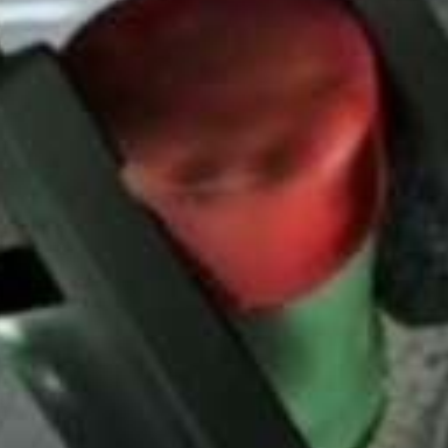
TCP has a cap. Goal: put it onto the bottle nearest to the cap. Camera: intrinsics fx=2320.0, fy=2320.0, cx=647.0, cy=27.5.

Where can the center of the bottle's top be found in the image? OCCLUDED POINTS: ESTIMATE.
(233, 196)
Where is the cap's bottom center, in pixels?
(229, 198)
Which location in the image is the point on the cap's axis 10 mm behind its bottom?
(212, 96)
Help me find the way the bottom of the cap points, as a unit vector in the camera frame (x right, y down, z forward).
[0.01, 0.78, 0.63]
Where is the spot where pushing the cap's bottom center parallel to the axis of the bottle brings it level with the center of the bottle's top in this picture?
(229, 223)
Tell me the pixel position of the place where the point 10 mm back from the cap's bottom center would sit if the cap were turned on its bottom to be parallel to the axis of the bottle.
(231, 108)
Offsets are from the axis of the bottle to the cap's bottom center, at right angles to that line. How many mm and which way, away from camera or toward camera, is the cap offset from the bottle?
2.6 mm toward the camera.
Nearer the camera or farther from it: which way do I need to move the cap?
Farther from it.
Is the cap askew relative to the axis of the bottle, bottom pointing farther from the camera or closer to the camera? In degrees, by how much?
closer, 7°
